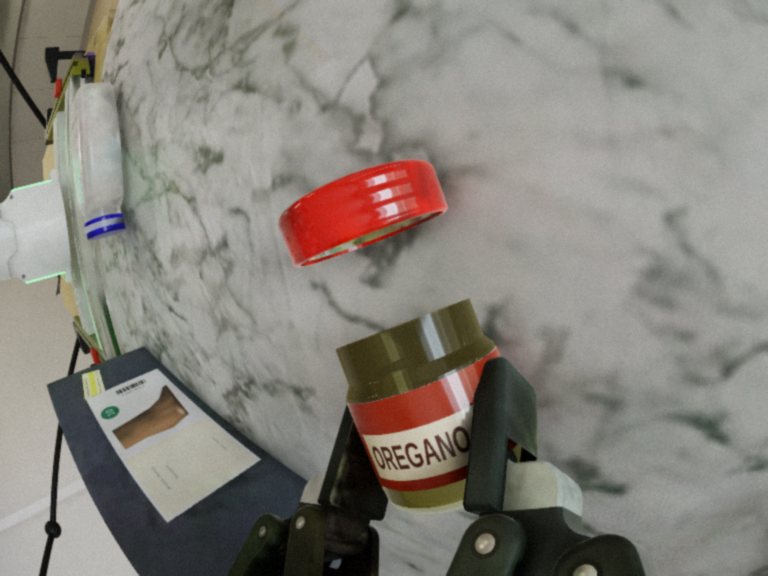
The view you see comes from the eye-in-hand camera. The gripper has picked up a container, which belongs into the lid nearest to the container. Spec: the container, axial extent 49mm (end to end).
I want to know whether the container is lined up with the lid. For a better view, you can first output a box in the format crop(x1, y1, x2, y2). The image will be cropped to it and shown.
crop(210, 130, 630, 550)
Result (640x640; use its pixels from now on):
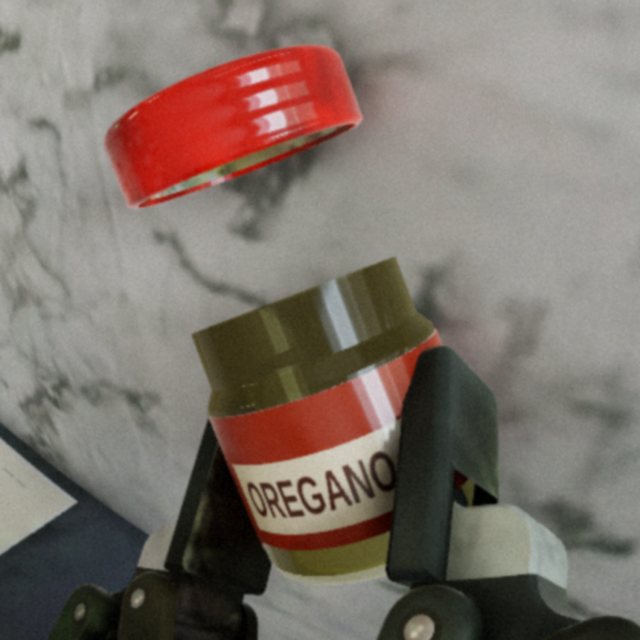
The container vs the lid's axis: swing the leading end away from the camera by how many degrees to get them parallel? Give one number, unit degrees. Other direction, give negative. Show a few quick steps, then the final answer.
If it were straight, the container would be seen about 100° from end-on
It's seen about 89° from end-on
Its rear end leans 100 - 89 = 11° towards the camera, so its leading end points away from the camera
Answer: -11
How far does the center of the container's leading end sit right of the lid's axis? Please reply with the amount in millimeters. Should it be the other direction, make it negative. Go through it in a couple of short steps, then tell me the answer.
Leading end at (293, 295), lid at (246, 165)
Gap along the axis ≈ 25.1 mm
Pushed straight in, it lands at (244, 167)
Its miss has a component of 2.6 px left
Scale that way ≈ 5.6 px/mm
Offset = 2.6 / 5.6 = 0.5 mm
Answer: -0.5
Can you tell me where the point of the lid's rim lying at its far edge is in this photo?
(248, 172)
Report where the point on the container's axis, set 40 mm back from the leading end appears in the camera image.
(366, 489)
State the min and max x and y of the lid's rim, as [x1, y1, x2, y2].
[138, 122, 355, 206]
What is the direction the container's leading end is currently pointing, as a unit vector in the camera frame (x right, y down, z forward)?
[-0.35, -0.93, 0.13]
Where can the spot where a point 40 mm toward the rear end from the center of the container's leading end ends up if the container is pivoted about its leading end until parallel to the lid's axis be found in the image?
(360, 474)
